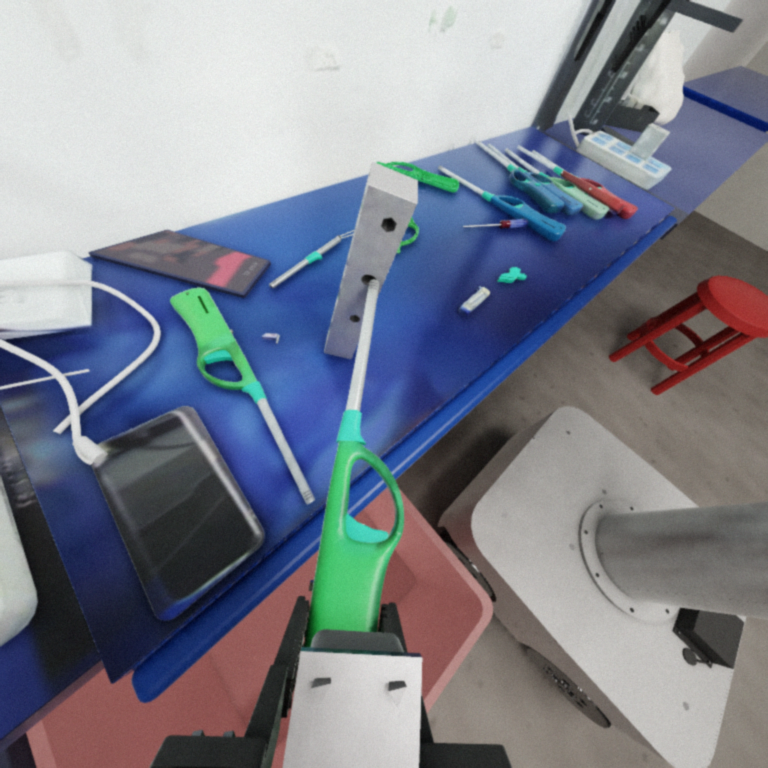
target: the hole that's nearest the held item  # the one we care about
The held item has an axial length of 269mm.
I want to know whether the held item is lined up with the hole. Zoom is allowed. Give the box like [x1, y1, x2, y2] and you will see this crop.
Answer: [310, 240, 410, 340]
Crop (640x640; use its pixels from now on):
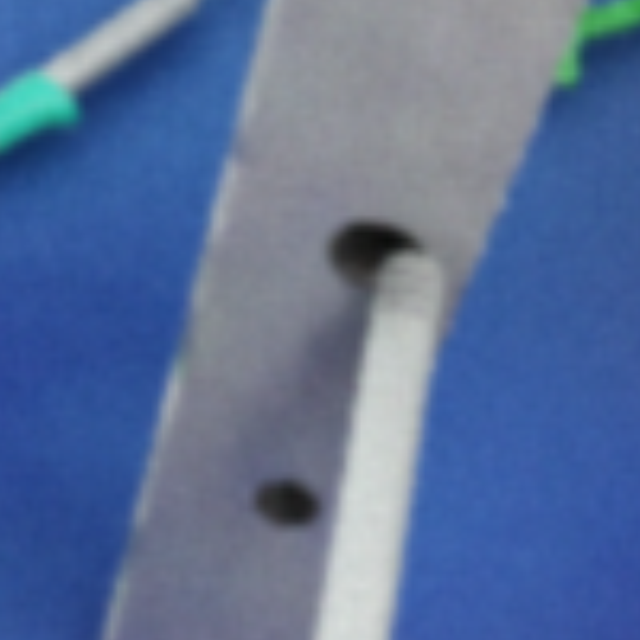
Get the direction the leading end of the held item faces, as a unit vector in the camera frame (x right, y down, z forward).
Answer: [0.09, -0.91, 0.42]
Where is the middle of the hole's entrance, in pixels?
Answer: [377, 256]
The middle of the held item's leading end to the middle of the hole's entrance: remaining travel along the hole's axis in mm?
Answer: 3.0 mm
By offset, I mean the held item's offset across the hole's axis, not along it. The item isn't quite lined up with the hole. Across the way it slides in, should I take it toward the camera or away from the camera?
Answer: away
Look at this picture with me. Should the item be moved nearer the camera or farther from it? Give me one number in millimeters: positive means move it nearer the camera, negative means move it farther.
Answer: -1.7 mm
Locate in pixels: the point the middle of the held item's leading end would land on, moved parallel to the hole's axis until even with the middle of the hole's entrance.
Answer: [416, 251]
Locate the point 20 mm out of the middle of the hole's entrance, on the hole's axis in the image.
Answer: [361, 372]
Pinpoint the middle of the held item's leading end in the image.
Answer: [414, 267]
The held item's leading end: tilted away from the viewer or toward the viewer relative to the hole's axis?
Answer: Toward
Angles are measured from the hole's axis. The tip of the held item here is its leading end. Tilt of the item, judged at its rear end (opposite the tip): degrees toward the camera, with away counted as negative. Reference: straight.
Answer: -5°
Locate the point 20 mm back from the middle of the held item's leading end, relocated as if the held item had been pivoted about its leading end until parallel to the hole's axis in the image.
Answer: [400, 386]
